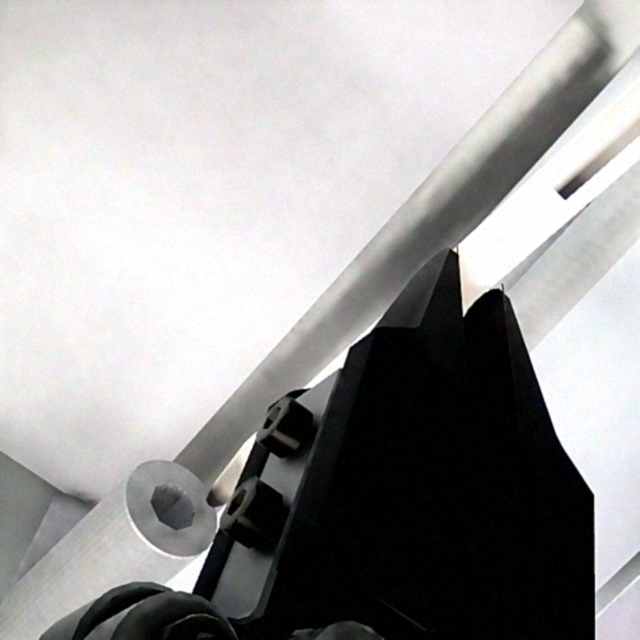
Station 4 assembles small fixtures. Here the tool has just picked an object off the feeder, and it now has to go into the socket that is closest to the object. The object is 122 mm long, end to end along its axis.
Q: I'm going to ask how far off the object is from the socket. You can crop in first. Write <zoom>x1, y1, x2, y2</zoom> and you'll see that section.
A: <zoom>120, 440, 280, 600</zoom>
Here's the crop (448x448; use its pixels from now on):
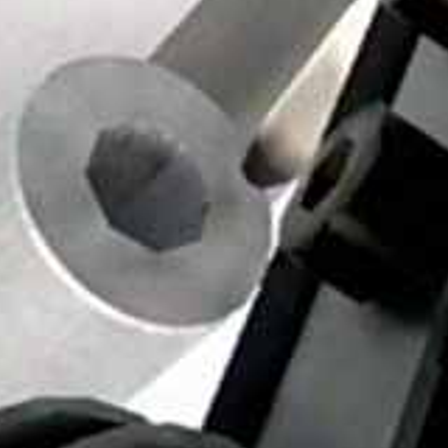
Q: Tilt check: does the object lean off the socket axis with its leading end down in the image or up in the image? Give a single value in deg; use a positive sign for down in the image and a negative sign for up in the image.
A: +1
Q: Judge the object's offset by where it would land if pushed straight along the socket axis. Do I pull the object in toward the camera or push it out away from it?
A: Pull it in toward the camera, 6.9 mm.
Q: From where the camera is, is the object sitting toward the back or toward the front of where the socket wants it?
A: back
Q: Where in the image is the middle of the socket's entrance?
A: [149, 185]
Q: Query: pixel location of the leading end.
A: [257, 171]
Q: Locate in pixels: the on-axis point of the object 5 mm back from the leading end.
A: [300, 133]
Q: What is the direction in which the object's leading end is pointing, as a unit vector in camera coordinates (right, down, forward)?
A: [-0.64, 0.63, 0.44]
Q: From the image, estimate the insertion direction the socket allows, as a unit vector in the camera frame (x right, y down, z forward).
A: [-0.65, 0.62, 0.44]
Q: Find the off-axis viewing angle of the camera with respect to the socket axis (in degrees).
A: 45
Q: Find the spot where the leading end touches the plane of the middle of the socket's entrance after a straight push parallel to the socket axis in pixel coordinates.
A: [245, 182]
